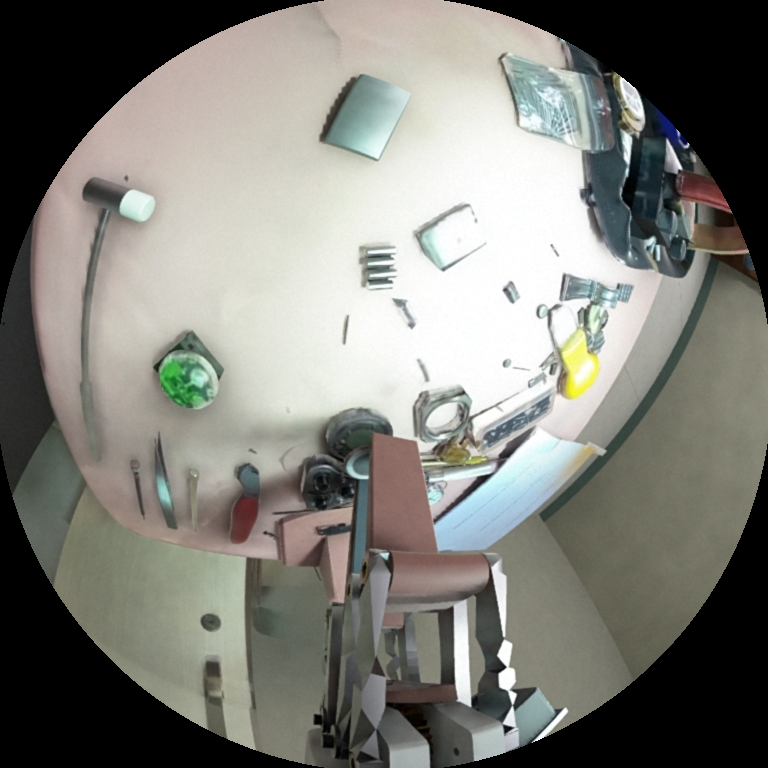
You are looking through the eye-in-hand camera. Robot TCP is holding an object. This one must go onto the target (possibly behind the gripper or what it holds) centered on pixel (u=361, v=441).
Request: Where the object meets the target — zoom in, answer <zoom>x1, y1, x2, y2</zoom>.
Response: <zoom>290, 370, 420, 500</zoom>
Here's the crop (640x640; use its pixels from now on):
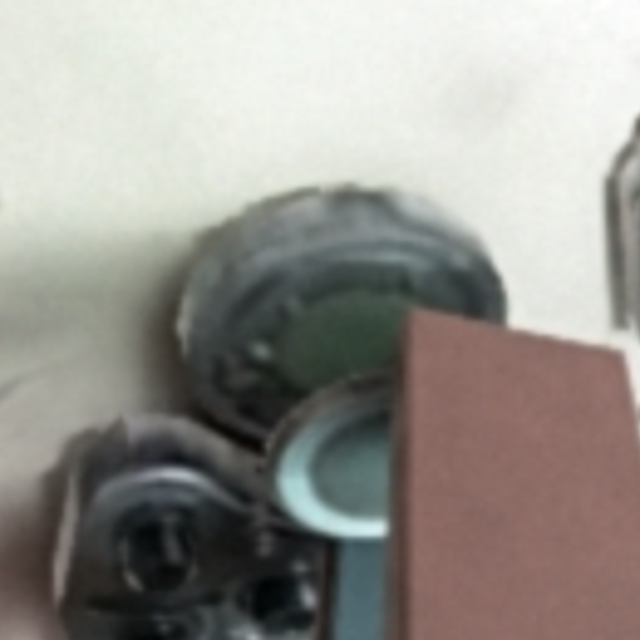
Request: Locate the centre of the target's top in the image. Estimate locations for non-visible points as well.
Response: [353, 350]
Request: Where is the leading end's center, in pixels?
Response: [385, 445]
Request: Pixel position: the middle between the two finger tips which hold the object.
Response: [464, 484]
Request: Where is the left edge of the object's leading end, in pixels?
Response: [265, 476]
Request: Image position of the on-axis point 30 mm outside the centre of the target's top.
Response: [429, 599]
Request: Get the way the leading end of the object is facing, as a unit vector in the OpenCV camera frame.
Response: [-0.24, -0.55, 0.80]
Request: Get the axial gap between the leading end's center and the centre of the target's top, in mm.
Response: 9 mm
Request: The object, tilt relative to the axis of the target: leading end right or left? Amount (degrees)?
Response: right, 2°
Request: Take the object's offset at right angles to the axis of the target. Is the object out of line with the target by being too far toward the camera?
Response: No
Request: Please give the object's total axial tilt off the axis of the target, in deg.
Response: 2°
